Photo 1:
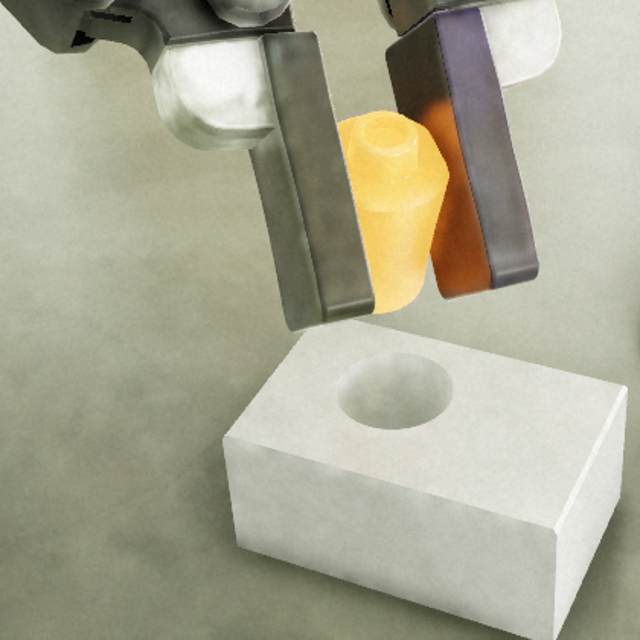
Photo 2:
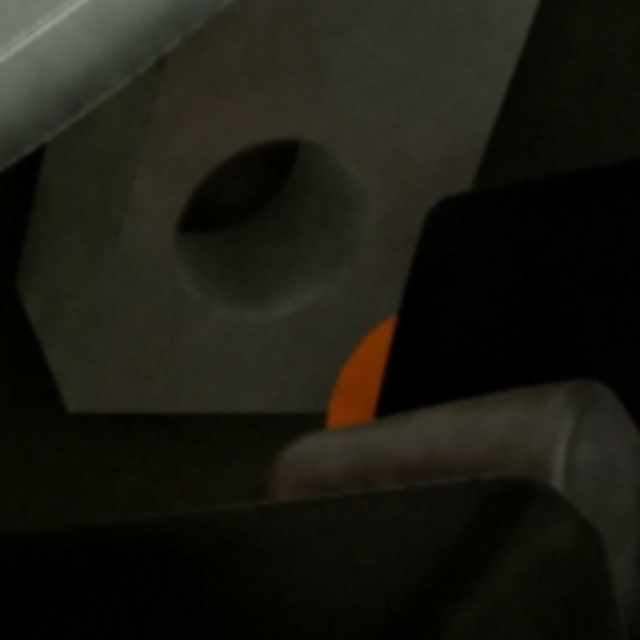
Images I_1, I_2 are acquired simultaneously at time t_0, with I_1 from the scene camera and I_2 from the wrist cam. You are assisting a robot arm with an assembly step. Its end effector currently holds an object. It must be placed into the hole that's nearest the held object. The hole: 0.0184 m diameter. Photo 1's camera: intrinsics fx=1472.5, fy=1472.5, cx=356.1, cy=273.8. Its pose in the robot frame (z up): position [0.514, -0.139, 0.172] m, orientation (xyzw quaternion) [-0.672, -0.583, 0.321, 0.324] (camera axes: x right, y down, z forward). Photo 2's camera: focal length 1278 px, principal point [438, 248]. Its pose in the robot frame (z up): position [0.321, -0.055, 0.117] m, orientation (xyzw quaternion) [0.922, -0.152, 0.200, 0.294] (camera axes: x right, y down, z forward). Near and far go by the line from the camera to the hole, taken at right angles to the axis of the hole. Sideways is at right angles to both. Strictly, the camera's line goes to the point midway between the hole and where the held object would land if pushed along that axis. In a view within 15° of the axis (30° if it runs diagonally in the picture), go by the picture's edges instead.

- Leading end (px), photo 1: [370, 272]
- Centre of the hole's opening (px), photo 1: [394, 389]
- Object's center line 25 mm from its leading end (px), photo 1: [383, 149]
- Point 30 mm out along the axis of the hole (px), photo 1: [386, 230]
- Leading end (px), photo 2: [408, 398]
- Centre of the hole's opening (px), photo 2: [274, 232]
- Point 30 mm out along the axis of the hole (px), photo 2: [424, 428]
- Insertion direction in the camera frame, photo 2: [-0.46, -0.48, 0.75]
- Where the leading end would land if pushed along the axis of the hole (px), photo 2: [293, 250]
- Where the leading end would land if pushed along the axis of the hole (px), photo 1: [378, 397]

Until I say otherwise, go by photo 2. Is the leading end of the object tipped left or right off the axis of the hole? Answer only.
Left

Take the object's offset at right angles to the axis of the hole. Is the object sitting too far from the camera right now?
Yes

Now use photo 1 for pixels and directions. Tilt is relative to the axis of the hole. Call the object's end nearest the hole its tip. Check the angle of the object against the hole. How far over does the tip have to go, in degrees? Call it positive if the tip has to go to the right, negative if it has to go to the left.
+6°

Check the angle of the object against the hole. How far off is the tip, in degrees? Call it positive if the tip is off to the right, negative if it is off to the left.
-6°
